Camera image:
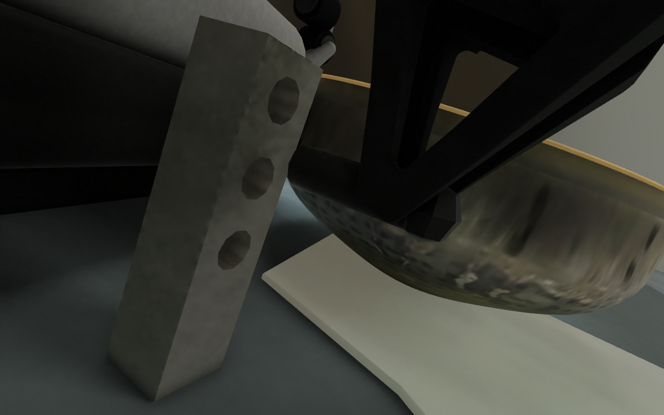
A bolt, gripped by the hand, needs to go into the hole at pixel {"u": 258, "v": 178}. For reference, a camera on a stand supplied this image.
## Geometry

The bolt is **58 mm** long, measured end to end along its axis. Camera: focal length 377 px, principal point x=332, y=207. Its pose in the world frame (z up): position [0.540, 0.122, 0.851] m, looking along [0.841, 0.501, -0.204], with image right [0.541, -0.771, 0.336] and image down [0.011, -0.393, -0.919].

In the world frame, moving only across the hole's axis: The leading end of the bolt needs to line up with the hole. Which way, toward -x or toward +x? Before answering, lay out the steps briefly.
Move toward the bottom of the picture ≈ 11.1 mm, along [-0.20, -0.02, -0.98]
Move further from the camera ≈ 1.1 mm, along [0.98, 0.08, -0.20]
x: 11.1 × -0.2 + 1.1 × 0.98 = -1.1 mm
So: -x

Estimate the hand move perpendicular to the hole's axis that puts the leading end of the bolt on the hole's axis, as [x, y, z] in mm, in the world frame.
[-1.2, -0.1, -11.1]

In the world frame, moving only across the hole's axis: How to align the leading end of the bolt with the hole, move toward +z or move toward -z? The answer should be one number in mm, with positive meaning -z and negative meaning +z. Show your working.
Move toward the bottom of the picture ≈ 11.1 mm, along [-0.20, -0.02, -0.98]
Move further from the camera ≈ 1.1 mm, along [0.98, 0.08, -0.20]
z: 11.1 × -0.98 + 1.1 × -0.2 = -11.1 mm
So: 11.1

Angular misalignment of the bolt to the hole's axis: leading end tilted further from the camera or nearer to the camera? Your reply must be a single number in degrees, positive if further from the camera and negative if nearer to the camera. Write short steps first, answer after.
Leading end at x=301, y=165
50 mm back along its center line: x=432, y=212
If it were straight, that would be at x=429, y=222
The difference has a component of 0.8 px nearer to the camera
At about 0.71 px/mm, that's 0.8 / 0.71 = 1.1 mm
Its tail end leans asin(1.1 / 50) = 1° that way, so its leading end points further from the camera
So: 1

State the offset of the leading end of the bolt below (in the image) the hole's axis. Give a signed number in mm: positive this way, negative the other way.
-11.1

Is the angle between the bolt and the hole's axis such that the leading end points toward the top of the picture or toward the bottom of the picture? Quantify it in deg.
down, 4 degrees

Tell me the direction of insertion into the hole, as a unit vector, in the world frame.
[-0.08, 1.00, 0.00]

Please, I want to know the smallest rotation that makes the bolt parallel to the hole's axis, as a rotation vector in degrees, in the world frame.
[4, 0, 1]

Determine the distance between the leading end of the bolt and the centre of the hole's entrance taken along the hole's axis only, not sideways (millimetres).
15.6 mm

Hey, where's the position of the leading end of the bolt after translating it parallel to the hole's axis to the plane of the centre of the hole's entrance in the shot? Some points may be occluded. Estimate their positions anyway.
x=269, y=151

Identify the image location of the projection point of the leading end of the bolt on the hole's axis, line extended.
x=289, y=194
